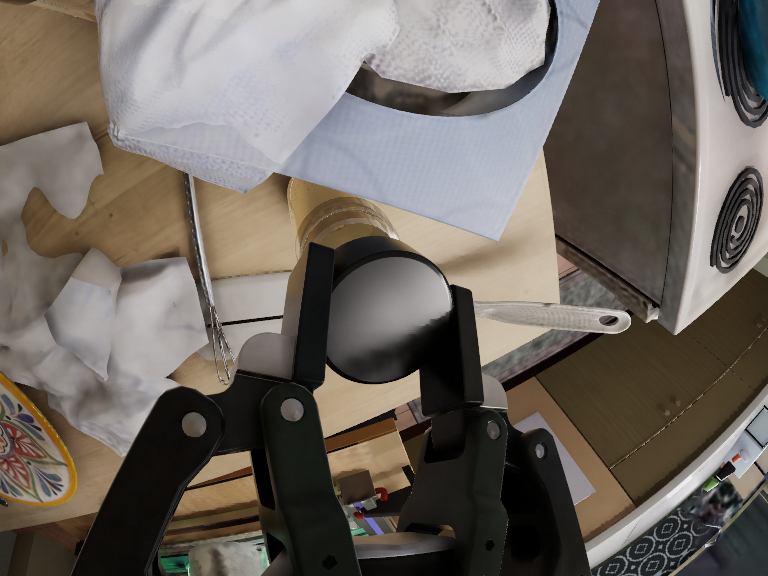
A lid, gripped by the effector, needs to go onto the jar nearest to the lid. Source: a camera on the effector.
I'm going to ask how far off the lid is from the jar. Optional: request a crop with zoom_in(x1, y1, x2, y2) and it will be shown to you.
zoom_in(230, 160, 470, 400)
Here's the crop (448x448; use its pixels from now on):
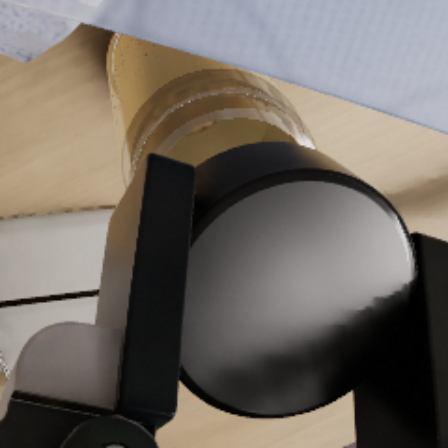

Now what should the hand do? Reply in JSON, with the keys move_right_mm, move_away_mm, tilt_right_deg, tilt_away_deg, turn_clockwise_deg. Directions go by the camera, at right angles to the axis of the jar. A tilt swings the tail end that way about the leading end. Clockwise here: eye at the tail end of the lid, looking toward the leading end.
{"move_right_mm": 0.1, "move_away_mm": -1.7, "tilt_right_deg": -7, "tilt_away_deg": 6, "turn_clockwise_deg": 0}
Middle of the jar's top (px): (233, 198)
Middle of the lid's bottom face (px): (262, 263)
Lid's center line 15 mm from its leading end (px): (293, 302)
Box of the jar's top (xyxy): [138, 108, 325, 279]
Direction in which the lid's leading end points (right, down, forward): [-0.34, -0.35, 0.87]
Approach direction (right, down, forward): [-0.26, -0.48, 0.84]
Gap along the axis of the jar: 2.14 cm
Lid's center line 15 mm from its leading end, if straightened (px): (286, 315)
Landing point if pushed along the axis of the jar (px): (236, 206)
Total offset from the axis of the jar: 0.17 cm
